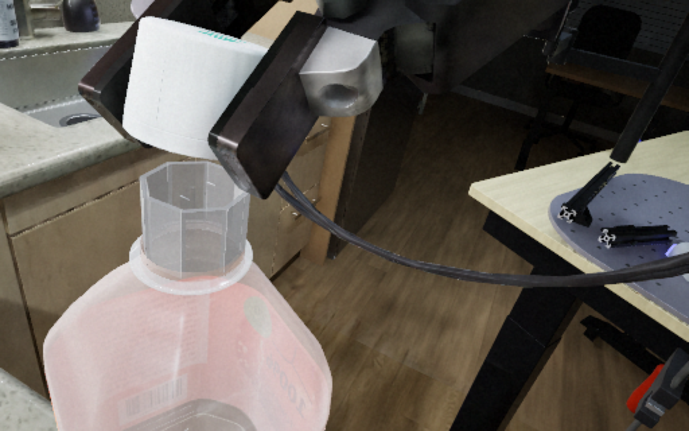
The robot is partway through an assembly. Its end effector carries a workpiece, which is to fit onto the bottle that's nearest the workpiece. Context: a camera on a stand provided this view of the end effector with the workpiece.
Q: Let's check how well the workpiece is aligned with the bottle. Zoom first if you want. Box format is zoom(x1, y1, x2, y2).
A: zoom(40, 30, 340, 330)
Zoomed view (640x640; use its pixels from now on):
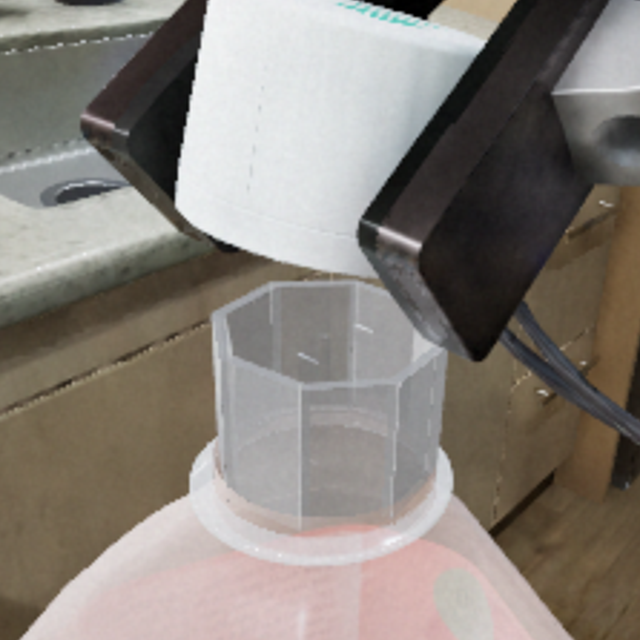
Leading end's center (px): (336, 230)
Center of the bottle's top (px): (331, 329)
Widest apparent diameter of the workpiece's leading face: 309 px
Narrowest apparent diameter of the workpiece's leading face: 78 px
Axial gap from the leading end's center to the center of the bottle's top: 13 mm
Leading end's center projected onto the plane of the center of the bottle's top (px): (333, 329)
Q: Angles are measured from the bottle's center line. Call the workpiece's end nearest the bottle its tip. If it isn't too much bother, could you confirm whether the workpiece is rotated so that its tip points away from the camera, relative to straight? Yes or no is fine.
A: No
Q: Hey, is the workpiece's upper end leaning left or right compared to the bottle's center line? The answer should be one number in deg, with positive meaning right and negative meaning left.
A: 7
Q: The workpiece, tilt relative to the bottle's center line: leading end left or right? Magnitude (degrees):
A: Left, 7°
